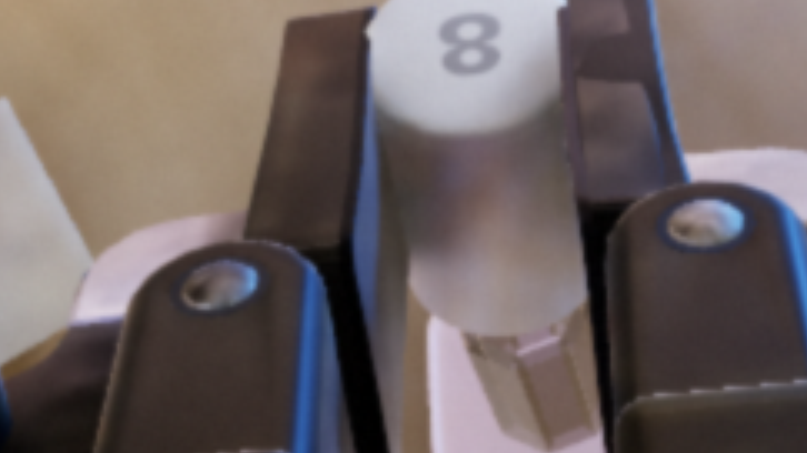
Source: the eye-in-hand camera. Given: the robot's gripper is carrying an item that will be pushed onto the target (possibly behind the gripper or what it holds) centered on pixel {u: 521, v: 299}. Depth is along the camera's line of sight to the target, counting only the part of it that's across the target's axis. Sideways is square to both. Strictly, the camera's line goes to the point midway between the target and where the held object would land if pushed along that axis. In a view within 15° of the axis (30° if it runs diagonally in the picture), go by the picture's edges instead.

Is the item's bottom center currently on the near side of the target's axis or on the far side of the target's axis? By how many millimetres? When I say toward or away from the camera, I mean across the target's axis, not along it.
1.7 mm to the near side

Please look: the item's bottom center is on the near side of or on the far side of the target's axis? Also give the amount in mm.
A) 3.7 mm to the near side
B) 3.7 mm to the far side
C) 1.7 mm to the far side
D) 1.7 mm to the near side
D

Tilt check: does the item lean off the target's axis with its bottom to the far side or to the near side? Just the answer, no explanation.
Near side

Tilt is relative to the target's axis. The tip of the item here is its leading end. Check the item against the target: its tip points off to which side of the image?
Left

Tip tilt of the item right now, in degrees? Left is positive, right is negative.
+6°

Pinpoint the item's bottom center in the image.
(506, 246)

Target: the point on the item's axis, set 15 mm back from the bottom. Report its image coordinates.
(487, 142)

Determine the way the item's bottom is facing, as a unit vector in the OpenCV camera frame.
[0.07, 0.71, 0.70]

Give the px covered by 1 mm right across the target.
10.9

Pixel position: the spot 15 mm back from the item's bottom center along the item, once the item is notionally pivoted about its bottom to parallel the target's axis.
(479, 173)

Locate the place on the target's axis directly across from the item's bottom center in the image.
(496, 231)

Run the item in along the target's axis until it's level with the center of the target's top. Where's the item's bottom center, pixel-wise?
(531, 313)
